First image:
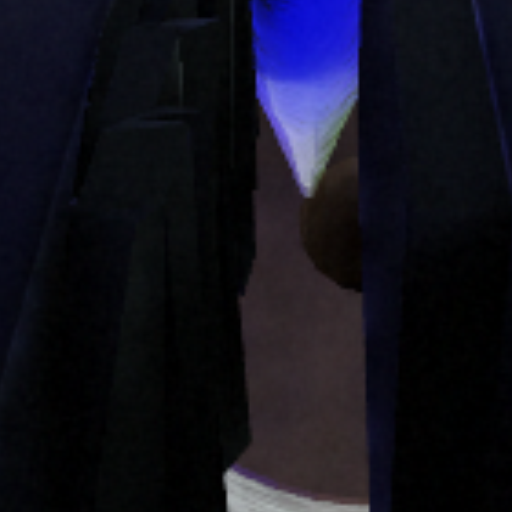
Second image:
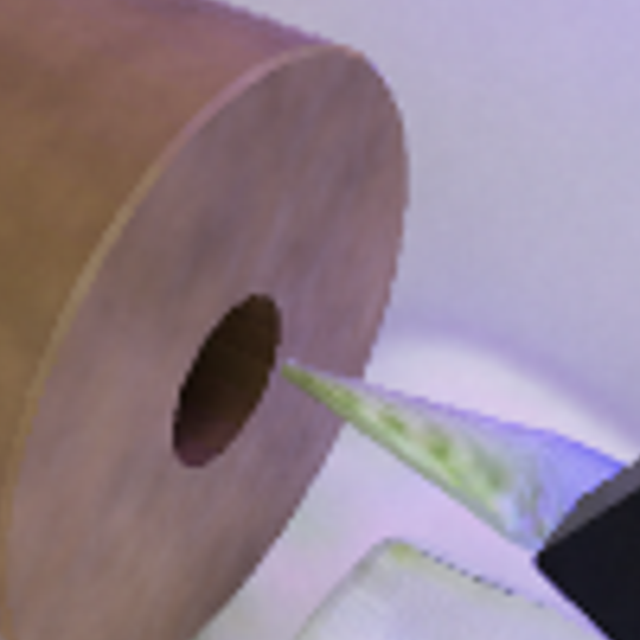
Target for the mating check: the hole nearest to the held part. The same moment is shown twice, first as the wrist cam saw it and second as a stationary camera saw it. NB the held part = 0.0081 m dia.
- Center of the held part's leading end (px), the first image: x=308, y=191
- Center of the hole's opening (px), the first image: x=376, y=222
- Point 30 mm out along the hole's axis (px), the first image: x=401, y=46
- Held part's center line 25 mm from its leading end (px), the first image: x=307, y=37
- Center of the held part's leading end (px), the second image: x=284, y=367
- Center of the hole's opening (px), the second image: x=227, y=381
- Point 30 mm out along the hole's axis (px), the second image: x=623, y=575
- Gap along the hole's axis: 1.0 mm
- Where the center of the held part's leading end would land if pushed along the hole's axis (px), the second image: x=273, y=362
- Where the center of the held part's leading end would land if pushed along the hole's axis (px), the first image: x=308, y=196
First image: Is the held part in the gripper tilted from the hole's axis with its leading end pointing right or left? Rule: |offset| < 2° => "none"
none
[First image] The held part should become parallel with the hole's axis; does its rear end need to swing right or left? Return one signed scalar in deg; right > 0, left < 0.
1.0
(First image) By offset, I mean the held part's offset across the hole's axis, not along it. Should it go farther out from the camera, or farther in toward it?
Farther in toward the camera, 2.0 mm.
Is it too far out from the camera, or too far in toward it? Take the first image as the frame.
Too far out from the camera, 2.0 mm.
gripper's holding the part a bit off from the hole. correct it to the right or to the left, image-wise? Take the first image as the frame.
to the right
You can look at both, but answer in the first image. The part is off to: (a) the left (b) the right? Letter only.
a
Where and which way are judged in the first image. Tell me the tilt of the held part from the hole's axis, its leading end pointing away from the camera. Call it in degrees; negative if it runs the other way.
-1.2
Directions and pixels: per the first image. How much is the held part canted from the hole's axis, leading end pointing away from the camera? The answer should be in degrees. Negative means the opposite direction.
-1.2
